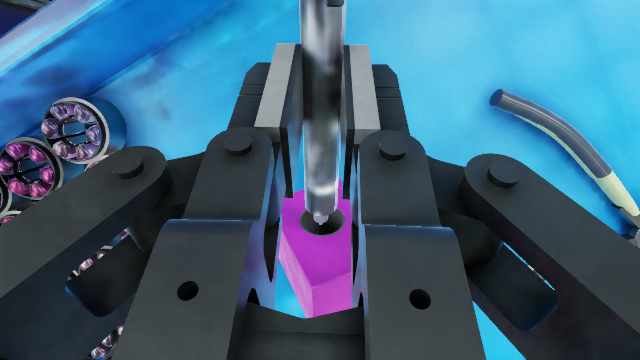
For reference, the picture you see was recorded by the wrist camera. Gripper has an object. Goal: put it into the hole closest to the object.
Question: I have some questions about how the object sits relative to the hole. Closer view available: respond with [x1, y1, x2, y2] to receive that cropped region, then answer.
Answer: [230, 110, 400, 280]
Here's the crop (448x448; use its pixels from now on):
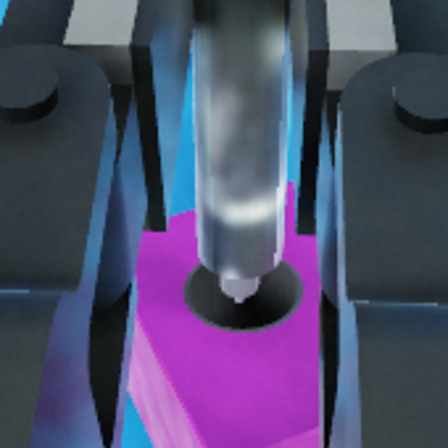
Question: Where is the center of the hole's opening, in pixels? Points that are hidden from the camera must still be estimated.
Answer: (243, 288)
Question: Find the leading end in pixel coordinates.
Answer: (239, 301)
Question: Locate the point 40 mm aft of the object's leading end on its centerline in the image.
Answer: (241, 63)
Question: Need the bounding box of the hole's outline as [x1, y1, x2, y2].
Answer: [188, 251, 298, 329]
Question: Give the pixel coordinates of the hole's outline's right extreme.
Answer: (298, 288)
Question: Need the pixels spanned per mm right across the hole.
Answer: 6.5
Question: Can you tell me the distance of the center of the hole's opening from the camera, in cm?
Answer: 14.9 cm
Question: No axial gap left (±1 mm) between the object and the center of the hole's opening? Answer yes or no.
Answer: no
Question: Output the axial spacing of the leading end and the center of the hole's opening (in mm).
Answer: 5.0 mm
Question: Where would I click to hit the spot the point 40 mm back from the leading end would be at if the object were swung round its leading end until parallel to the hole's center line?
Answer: (236, 61)
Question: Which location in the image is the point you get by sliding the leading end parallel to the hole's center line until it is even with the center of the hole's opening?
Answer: (239, 325)
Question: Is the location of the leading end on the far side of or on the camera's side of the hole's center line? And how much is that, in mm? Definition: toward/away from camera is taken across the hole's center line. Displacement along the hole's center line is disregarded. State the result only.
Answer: camera's side, 7.8 mm
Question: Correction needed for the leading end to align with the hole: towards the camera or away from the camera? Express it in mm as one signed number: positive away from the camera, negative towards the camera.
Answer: 7.8
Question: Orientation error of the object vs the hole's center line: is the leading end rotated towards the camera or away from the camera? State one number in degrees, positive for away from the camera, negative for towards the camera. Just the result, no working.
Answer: 1
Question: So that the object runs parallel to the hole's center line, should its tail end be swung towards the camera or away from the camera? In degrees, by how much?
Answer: away, 1°
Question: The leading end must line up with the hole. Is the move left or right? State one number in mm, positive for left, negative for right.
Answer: -0.6
